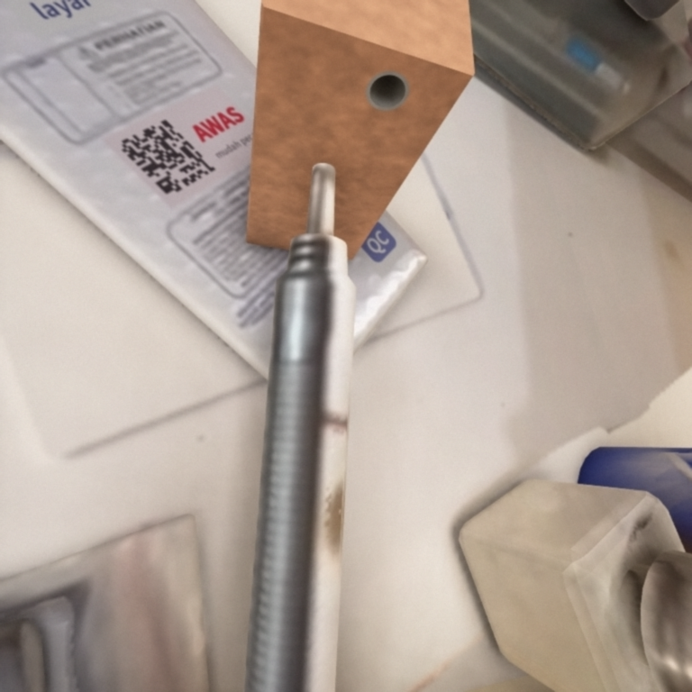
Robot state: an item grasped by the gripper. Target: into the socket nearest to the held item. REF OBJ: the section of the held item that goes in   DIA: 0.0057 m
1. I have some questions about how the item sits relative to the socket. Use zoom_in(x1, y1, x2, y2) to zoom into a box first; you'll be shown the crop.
zoom_in(150, 0, 480, 330)
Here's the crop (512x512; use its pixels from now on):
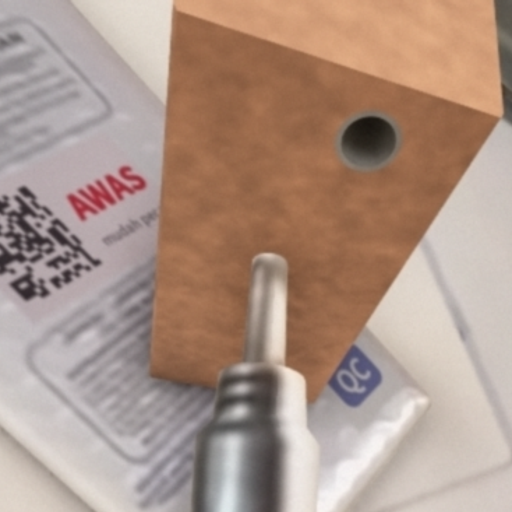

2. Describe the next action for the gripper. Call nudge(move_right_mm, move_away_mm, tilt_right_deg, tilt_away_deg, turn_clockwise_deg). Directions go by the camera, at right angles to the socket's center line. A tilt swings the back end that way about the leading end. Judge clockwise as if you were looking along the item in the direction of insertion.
nudge(12.7, -12.3, 2, -8, 0)
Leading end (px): (270, 263)
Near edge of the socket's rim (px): (371, 116)
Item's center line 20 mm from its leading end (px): (261, 400)
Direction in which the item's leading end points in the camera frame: [0.06, -0.99, 0.11]
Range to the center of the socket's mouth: 8.6 cm
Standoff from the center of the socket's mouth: 7 mm
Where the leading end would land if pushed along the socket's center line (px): (271, 220)
